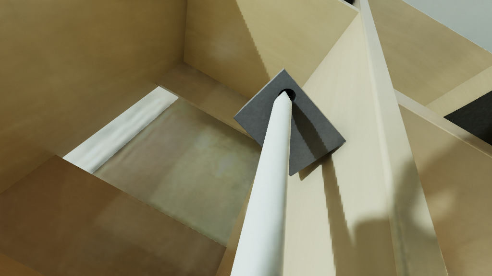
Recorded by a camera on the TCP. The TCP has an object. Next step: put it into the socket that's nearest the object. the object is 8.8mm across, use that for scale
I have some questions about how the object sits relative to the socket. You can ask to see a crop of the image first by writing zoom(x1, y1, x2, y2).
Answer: zoom(240, 60, 340, 160)
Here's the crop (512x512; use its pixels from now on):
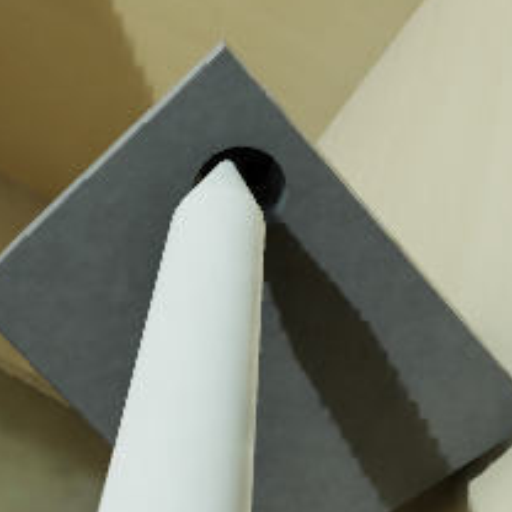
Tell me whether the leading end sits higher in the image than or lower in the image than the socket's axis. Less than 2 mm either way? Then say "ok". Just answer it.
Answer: higher
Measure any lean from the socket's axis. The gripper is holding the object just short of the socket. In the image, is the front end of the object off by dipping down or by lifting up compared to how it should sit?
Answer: up
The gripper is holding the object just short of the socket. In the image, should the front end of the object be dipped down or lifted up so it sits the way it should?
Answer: down
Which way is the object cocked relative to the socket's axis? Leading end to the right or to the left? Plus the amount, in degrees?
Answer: 2° right
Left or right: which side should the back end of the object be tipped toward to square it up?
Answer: Right
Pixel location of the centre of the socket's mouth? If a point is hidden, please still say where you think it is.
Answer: [239, 193]
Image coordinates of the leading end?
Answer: [226, 166]
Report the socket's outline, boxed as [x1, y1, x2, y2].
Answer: [191, 146, 287, 239]
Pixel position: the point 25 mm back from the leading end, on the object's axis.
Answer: [211, 265]
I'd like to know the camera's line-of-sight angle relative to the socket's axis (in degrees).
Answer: 10
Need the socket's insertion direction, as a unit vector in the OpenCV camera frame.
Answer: [0.19, -0.38, 0.90]
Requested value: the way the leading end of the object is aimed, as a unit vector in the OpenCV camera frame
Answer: [0.22, -0.56, 0.80]
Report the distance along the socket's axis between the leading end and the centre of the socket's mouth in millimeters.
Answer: Hard to tell from nearly end-on: about 0 to 6 mm. A look from the side would help.
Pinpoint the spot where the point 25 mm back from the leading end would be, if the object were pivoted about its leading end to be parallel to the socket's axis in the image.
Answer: [228, 210]
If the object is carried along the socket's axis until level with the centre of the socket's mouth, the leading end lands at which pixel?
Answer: [226, 165]
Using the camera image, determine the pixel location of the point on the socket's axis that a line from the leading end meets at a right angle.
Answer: [239, 196]
